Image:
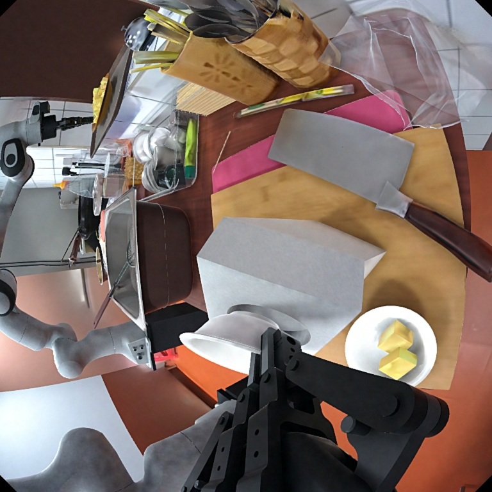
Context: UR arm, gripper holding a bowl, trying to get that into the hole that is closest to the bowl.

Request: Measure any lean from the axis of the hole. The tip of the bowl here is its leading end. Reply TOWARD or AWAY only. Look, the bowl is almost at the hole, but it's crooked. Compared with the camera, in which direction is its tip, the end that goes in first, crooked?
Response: TOWARD
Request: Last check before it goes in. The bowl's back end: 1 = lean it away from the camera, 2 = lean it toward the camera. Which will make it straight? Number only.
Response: 2
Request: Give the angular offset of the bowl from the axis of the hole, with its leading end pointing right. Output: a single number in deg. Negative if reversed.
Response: -4
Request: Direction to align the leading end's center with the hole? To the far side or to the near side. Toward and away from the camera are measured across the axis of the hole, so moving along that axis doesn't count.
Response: Far side
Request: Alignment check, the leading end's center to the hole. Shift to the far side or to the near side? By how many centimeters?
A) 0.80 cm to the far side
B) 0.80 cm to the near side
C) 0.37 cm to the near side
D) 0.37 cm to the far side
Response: A
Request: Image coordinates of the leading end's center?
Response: [254, 323]
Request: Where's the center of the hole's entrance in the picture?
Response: [267, 328]
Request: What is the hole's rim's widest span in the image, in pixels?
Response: 88 px
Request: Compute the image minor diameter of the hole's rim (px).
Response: 34 px
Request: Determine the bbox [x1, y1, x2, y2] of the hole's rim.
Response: [227, 304, 310, 347]
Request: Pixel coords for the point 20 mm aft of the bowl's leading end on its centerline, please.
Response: [246, 346]
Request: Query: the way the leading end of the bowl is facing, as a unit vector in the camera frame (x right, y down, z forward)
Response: [0.30, -0.73, 0.61]
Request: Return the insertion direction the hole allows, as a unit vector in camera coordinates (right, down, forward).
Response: [0.36, -0.69, 0.63]
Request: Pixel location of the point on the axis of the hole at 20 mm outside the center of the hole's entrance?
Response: [259, 350]
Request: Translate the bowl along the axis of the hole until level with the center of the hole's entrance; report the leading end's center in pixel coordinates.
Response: [255, 320]
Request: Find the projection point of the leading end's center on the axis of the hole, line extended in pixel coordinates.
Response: [266, 331]
